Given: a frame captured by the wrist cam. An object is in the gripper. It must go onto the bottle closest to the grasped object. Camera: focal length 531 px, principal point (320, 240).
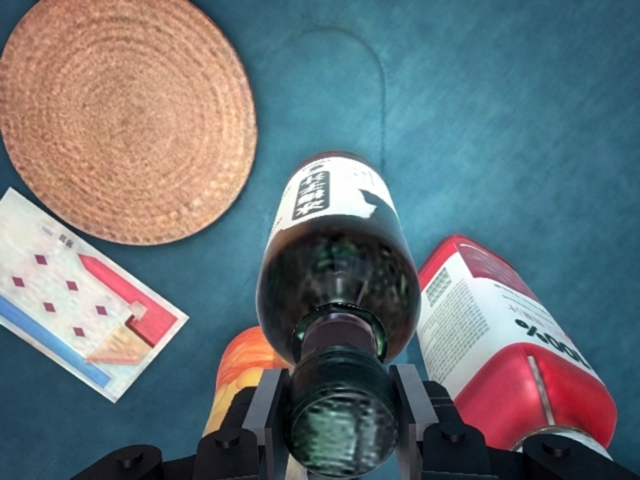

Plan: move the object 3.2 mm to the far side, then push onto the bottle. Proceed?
Yes. It's already straight, so go ahead.
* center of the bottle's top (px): (339, 376)
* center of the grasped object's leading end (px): (339, 390)
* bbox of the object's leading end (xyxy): [287, 344, 392, 432]
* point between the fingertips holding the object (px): (340, 408)
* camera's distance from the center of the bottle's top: 16.4 cm
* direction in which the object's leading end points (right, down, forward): [0.01, -0.35, 0.94]
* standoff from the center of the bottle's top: 11.0 mm
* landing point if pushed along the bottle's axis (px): (338, 367)
